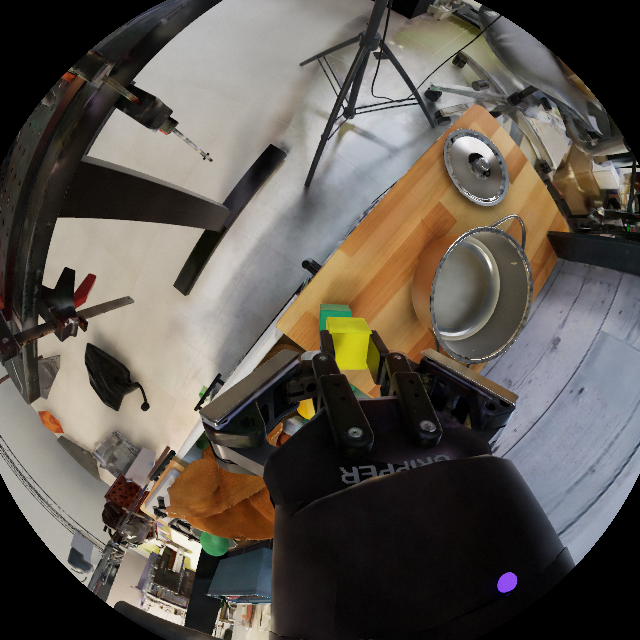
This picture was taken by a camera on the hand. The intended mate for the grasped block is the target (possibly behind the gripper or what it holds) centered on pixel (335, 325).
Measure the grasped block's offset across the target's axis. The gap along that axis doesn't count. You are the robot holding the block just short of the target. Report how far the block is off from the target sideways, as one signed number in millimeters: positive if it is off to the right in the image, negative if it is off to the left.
+5.4 mm
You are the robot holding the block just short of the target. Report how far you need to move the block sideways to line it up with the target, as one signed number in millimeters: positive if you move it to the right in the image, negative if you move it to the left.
-5.4 mm
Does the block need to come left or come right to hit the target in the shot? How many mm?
Left, 5.4 mm
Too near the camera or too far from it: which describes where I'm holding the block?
Too near the camera.
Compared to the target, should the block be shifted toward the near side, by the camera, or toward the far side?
Toward the far side, 3.0 mm.
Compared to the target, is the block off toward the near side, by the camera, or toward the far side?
Toward the near side, 3.0 mm.
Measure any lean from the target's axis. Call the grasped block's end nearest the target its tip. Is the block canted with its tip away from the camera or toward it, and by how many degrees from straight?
Tip toward the camera, 5.7°
